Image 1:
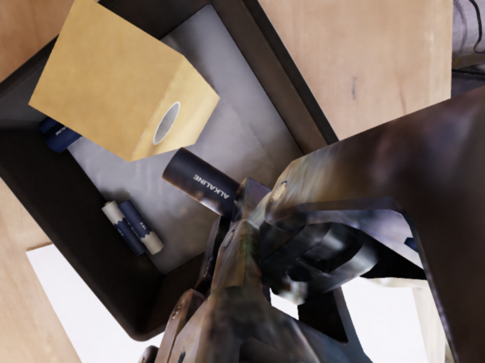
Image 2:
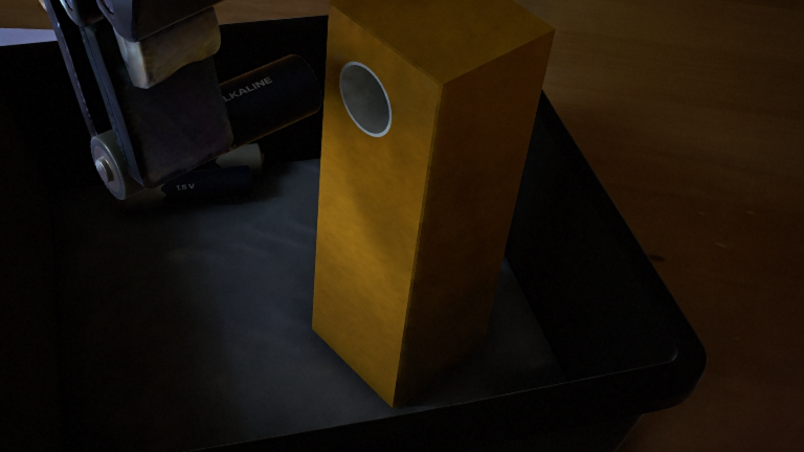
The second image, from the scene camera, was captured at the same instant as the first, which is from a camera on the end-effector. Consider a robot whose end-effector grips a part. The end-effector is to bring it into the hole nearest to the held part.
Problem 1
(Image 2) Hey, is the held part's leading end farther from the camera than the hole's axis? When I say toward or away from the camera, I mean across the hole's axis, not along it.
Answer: yes
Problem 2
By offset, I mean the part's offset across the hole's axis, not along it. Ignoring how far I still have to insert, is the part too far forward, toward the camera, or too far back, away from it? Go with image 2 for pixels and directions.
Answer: It's too far back.
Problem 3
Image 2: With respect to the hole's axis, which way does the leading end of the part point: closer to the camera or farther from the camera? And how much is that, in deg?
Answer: closer, 3°
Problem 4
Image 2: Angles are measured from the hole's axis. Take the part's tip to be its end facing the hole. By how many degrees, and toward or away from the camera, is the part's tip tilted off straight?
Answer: 3 degrees, toward the camera.
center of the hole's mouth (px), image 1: (167, 123)
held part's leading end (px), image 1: (171, 162)
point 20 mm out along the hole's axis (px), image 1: (214, 151)
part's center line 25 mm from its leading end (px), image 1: (228, 198)
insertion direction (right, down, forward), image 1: [-0.86, -0.51, -0.07]
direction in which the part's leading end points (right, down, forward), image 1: [-0.84, -0.54, -0.11]
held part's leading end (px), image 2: (304, 83)
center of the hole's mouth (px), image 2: (365, 99)
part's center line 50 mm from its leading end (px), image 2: (103, 170)
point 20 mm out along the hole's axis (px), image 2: (294, 133)
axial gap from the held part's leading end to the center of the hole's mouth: 8.4 mm
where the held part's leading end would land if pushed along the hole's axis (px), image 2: (333, 70)
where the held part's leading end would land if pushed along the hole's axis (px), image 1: (151, 150)
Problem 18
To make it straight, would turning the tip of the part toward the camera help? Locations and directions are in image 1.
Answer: No
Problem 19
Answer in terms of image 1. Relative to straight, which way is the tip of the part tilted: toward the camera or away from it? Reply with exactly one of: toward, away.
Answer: toward
